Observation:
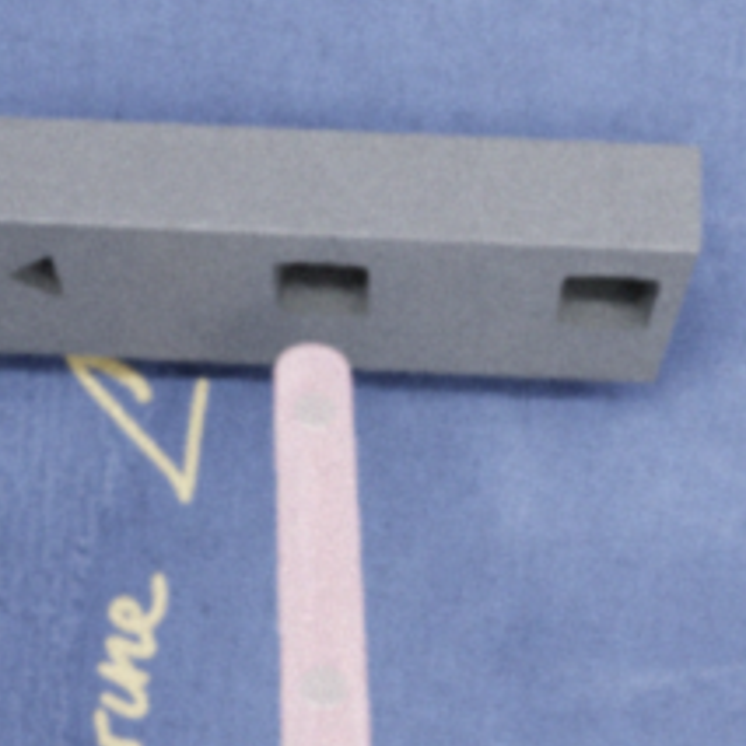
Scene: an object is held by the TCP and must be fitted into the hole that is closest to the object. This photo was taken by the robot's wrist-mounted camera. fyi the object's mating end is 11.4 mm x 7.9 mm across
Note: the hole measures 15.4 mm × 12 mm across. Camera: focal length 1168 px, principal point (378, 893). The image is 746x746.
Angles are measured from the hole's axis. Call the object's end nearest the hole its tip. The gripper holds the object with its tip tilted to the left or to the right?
The tip is tilted to the left.
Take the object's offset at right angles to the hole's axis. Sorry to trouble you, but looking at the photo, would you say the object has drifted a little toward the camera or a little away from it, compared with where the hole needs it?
toward
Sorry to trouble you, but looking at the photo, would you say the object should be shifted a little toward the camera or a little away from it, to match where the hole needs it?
away
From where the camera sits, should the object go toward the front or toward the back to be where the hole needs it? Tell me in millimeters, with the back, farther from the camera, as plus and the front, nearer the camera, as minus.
+8.4 mm
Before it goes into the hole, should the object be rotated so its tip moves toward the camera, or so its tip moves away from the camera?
It should be rotated so its tip moves toward the camera.
